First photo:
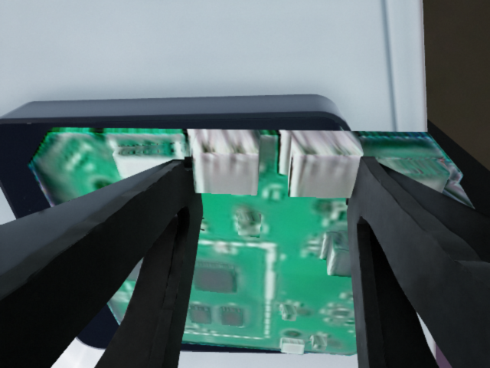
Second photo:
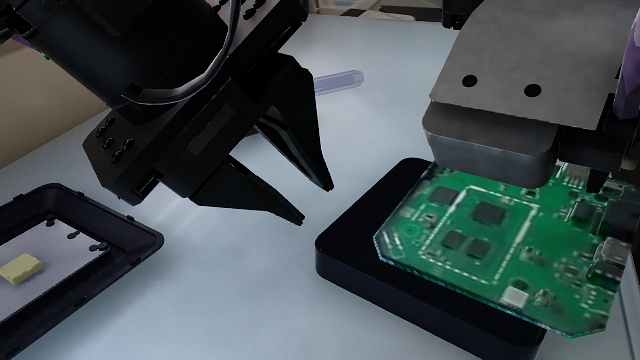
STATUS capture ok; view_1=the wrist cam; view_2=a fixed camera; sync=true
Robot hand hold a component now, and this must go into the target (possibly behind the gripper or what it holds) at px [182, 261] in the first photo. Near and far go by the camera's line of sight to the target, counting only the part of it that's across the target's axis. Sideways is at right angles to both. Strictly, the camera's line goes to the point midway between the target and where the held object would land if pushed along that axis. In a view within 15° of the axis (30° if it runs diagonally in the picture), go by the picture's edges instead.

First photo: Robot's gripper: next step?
Tilt the component's rear end 9° toward the viewer, pivoting on its leading end. Move the component 19.8 mm to the left and 11.9 mm away from the viewer. Then guide it straight in.
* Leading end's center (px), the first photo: (240, 270)
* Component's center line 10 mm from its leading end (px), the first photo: (237, 299)
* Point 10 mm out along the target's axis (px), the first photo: (176, 283)
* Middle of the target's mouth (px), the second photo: (455, 228)
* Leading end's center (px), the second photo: (506, 220)
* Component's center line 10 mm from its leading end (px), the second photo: (508, 205)
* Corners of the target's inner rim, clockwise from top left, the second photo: (309, 246), (408, 155), (588, 213), (533, 353)
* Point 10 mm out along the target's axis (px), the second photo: (458, 213)
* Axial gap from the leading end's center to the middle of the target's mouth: 11.1 mm
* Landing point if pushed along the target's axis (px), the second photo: (501, 237)
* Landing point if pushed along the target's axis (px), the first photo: (242, 246)
